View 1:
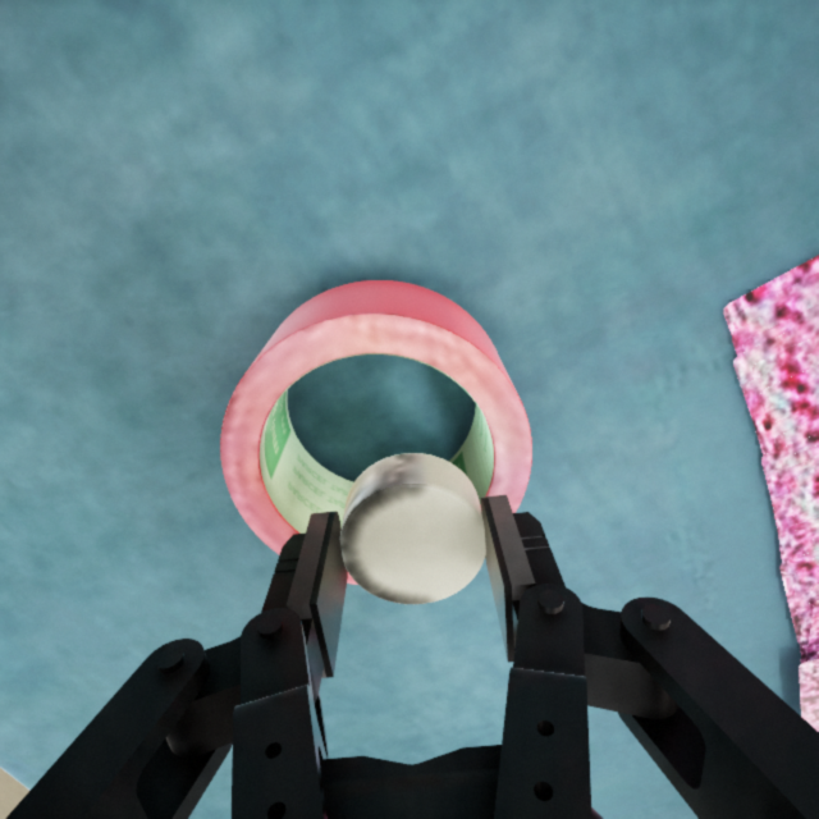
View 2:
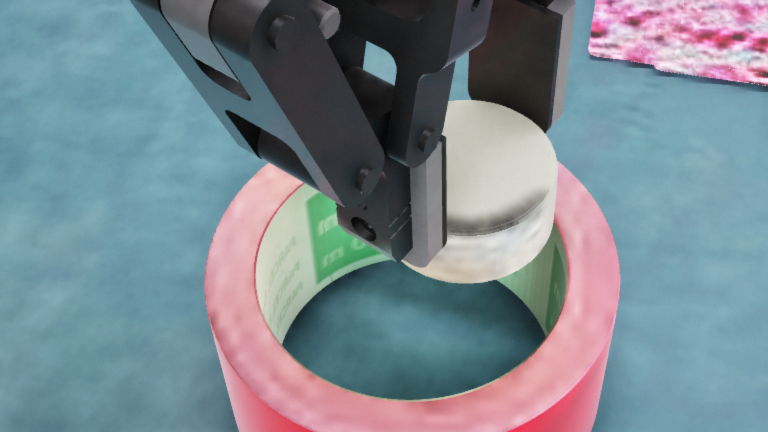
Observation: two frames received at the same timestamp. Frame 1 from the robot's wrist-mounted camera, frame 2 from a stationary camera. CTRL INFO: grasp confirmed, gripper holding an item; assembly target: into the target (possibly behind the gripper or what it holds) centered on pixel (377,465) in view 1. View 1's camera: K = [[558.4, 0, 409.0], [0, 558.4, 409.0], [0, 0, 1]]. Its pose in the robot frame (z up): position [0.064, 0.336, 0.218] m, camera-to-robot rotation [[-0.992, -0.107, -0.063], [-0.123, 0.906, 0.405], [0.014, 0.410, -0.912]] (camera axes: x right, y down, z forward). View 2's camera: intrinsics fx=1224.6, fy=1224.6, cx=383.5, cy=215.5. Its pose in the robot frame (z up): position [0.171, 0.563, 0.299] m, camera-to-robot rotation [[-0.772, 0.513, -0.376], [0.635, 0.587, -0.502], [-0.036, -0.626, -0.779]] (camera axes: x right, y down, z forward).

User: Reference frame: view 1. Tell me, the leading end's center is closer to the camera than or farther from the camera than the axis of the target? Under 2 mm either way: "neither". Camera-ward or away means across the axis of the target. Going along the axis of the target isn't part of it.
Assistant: Farther

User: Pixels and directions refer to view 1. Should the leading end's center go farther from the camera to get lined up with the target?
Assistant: No
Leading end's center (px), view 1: [412, 511]
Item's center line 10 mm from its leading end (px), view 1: [413, 530]
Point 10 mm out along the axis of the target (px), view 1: [376, 482]
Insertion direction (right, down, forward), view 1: [-0.01, -0.41, 0.91]
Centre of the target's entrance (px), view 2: [411, 263]
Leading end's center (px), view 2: [465, 215]
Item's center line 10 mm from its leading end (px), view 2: [465, 187]
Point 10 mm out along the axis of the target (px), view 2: [410, 237]
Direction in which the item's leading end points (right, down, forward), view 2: [0.05, 0.63, 0.77]
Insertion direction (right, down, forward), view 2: [0.04, 0.63, 0.78]
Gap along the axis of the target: 14.5 mm
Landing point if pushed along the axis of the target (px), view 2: [464, 252]
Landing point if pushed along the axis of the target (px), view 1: [411, 485]
